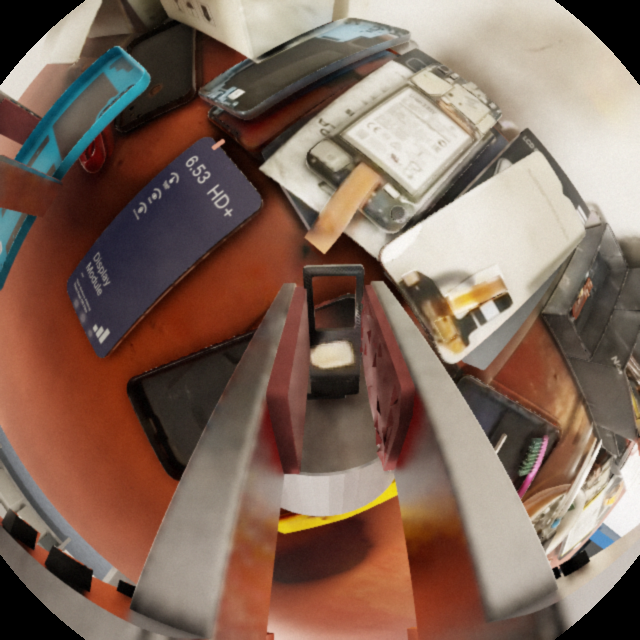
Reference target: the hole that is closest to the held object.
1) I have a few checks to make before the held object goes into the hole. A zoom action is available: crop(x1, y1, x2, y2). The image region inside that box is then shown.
crop(240, 260, 440, 460)
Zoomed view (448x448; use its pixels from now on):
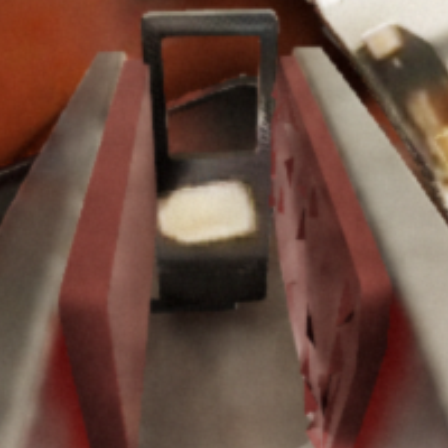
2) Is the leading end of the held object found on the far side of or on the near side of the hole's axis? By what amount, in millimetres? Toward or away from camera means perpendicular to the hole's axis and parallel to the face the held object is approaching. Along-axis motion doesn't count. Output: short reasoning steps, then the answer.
Leading end at [213, 302], hole at [178, 305]
Gap along the axis ≈ 1.1 mm
Pushed straight in, it lands at [213, 307]
Its miss has a component of 3.4 px to the near side
Scale that way ≈ 4.23 px/mm
Offset = 3.4 / 4.23 = 0.8 mm
Answer: near side, 0.8 mm
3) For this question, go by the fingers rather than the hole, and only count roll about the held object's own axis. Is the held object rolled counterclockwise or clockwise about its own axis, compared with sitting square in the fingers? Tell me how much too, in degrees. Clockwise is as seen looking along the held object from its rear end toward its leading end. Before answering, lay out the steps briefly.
Across its leading end, its midline runs from [160, 304] to [265, 299]
Square in the fingers, that would run from [160, 303] to [265, 300]
So it's rolled about 1° counterclockwise
Answer: counterclockwise, 1°
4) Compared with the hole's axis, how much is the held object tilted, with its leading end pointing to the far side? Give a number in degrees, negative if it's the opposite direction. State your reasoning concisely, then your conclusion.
Leading end at [213, 302]
30 mm back along its center line: [209, 125]
If it were straight, that would be at [212, 119]
The difference has a component of 6.1 px to the near side
At about 3.21 px/mm, that's 6.1 / 3.21 = 1.9 mm
Its rear end leans asin(1.9 / 30) = 4° that way, so its leading end points to the far side
Answer: +4
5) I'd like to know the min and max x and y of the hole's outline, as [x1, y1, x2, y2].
[121, 296, 236, 313]
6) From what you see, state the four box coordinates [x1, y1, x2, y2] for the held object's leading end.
[159, 296, 266, 307]
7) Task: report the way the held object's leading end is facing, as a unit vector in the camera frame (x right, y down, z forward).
[0.05, 0.88, 0.47]
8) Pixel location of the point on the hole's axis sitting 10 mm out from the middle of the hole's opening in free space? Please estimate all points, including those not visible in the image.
[176, 252]
